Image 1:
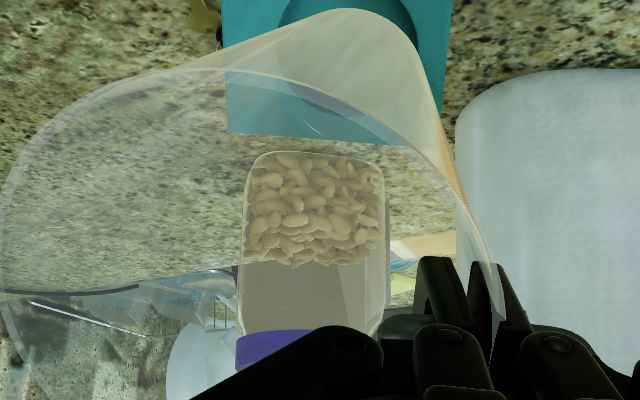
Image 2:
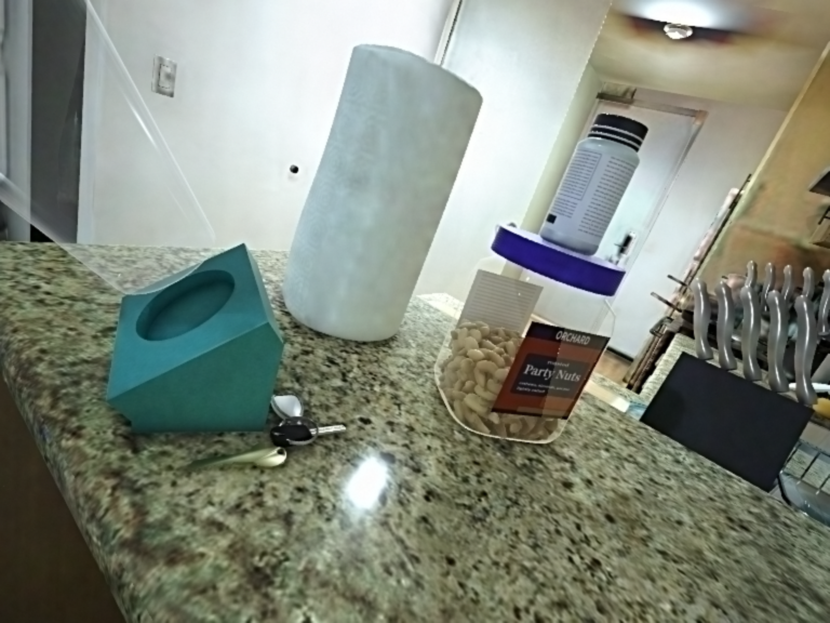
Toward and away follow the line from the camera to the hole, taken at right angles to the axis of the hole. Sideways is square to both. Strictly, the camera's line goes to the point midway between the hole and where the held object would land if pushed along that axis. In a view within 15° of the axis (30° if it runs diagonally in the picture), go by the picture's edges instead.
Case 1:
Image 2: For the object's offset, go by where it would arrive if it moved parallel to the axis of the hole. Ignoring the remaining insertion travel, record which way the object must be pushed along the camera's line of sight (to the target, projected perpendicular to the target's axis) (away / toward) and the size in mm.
Toward, 4 mm
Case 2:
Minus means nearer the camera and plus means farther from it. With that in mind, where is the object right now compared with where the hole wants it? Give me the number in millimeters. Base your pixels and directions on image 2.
+4 mm
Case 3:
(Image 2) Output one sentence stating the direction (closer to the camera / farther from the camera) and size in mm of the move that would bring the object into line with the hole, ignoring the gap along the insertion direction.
Move it 4 mm closer to the camera.
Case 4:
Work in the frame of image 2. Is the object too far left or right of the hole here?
right
